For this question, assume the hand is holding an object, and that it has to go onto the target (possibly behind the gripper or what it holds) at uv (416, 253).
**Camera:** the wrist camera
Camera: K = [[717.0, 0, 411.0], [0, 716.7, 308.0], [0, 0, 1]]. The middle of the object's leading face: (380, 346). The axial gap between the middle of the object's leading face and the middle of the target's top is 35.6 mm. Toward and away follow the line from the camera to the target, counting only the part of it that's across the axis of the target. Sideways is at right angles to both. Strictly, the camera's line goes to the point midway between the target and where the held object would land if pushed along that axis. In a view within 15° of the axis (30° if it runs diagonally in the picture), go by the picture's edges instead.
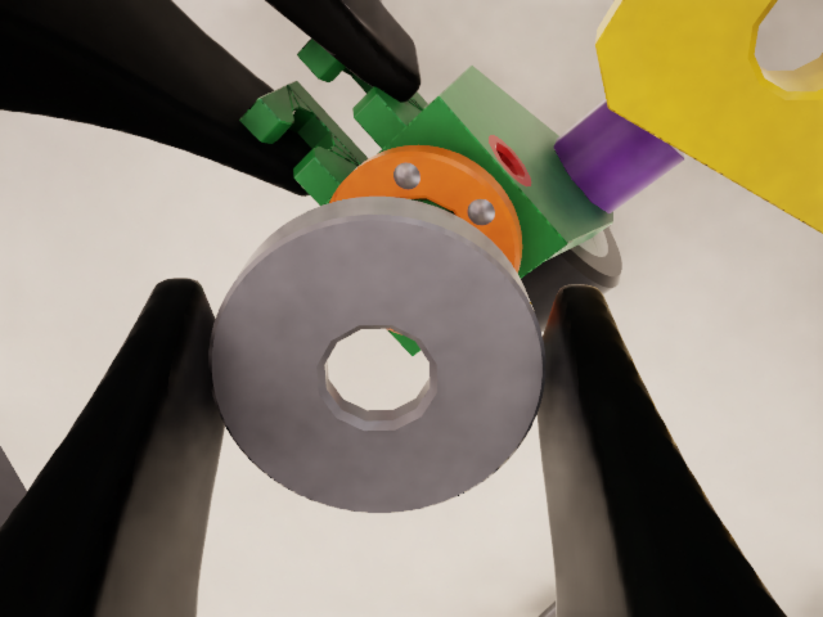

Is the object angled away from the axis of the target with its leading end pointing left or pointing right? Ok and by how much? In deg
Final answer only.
Left, 10°
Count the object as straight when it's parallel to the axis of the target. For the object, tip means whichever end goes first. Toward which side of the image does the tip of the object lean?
Left
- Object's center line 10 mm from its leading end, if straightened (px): (360, 381)
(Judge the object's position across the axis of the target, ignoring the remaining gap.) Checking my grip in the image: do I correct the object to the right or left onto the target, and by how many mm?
Left, 2.7 mm
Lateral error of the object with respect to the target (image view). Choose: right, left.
Right
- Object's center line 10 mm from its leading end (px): (377, 377)
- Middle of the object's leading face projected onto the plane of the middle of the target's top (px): (431, 256)
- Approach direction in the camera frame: [0.24, -0.45, 0.86]
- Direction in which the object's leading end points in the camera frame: [0.00, -0.39, 0.92]
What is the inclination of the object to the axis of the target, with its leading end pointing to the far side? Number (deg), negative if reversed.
11
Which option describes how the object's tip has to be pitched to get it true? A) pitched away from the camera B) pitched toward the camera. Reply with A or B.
B
